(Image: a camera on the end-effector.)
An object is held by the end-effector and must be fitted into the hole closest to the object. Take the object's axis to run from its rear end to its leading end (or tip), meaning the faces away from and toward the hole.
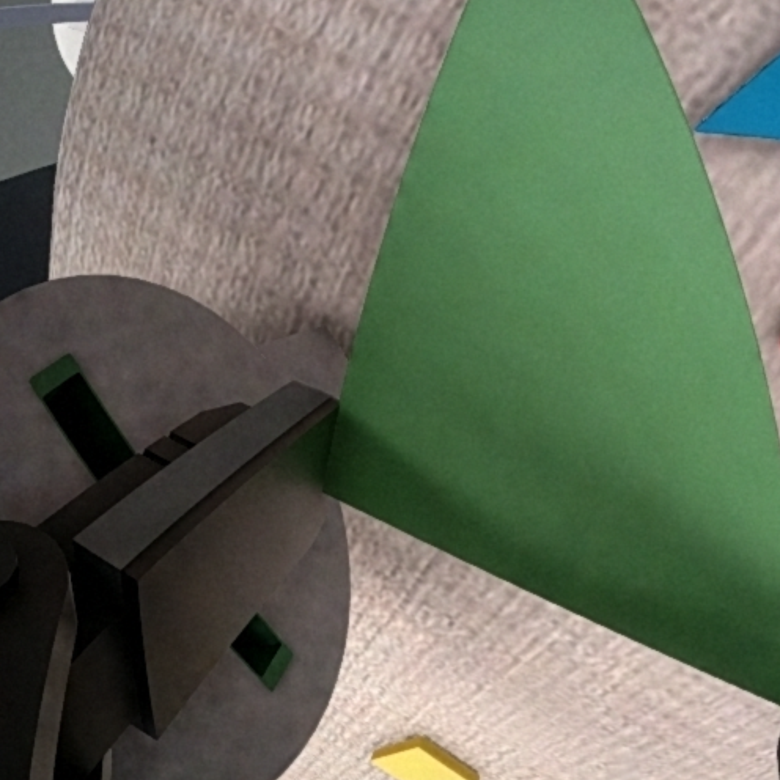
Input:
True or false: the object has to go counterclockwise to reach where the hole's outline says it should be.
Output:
True.

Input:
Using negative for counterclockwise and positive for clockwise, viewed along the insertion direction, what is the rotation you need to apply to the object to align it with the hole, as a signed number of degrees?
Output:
-2°

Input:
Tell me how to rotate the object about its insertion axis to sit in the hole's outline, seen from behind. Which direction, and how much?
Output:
Counterclockwise, 2 degrees

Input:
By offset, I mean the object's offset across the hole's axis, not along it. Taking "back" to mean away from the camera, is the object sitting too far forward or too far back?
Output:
too far back

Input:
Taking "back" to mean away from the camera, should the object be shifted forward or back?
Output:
forward
